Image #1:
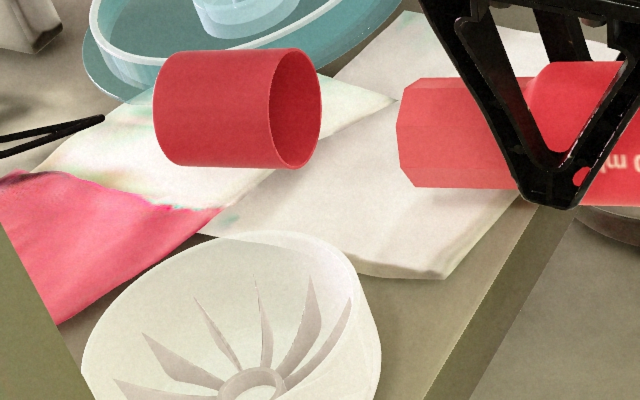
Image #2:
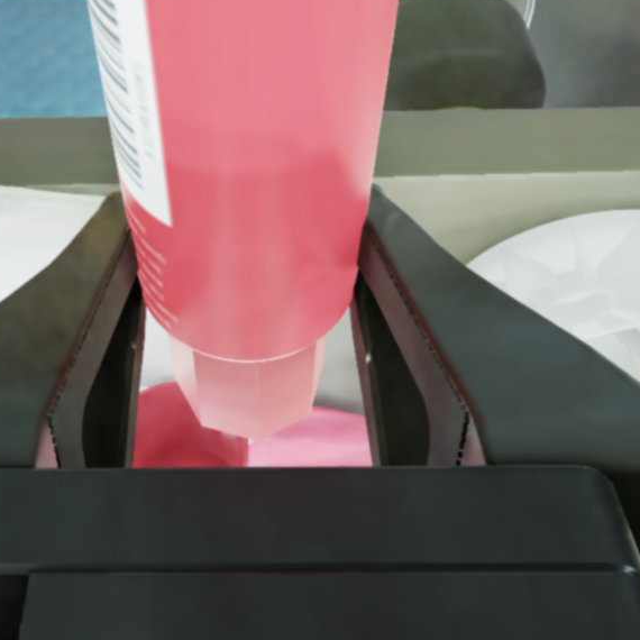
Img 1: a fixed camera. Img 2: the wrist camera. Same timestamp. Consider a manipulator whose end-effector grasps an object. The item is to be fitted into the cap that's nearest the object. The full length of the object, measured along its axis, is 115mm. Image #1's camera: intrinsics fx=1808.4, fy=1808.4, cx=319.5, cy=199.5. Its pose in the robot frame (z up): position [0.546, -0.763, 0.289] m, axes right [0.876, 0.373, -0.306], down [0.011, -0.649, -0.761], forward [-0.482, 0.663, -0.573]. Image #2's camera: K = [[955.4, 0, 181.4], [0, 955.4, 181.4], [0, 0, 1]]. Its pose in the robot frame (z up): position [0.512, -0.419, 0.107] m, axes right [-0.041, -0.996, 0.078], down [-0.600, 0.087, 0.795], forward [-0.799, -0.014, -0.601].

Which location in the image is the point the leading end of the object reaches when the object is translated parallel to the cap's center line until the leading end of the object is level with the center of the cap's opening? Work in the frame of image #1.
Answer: (266, 131)

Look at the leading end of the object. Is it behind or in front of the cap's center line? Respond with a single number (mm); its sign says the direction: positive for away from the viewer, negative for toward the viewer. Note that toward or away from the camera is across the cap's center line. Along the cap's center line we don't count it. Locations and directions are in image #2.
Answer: -6

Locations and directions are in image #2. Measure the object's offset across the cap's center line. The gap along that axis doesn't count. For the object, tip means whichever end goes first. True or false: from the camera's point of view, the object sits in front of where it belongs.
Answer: True

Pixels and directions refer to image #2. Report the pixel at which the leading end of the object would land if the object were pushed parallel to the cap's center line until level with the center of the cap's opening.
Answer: (253, 463)

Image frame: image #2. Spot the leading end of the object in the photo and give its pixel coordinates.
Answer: (249, 371)

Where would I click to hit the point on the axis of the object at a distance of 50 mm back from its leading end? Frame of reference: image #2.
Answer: (245, 216)

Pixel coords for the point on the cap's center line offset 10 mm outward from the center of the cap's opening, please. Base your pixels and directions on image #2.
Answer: (171, 429)

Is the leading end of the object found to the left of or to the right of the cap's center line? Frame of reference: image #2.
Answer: right

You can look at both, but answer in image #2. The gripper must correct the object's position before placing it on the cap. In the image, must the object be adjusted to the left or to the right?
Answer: To the left

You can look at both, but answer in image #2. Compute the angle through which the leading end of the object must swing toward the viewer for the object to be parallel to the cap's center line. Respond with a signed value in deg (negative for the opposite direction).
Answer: 0.5

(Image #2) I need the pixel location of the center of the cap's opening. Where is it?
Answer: (175, 447)

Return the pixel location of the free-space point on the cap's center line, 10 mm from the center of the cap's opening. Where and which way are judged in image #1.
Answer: (327, 108)

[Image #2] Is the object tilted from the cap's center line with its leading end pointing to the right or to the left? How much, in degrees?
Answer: left, 0.7°

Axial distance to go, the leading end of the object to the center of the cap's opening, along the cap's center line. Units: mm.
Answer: 44 mm

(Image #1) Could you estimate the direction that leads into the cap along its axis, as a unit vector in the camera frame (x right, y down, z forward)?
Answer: [-0.90, -0.02, 0.44]

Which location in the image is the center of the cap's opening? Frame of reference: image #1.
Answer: (295, 108)

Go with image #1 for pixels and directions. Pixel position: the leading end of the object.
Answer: (417, 132)

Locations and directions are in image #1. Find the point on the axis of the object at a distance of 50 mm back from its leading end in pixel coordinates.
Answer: (604, 133)

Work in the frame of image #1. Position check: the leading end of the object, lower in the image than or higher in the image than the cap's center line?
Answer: lower

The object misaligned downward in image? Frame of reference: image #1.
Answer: Yes
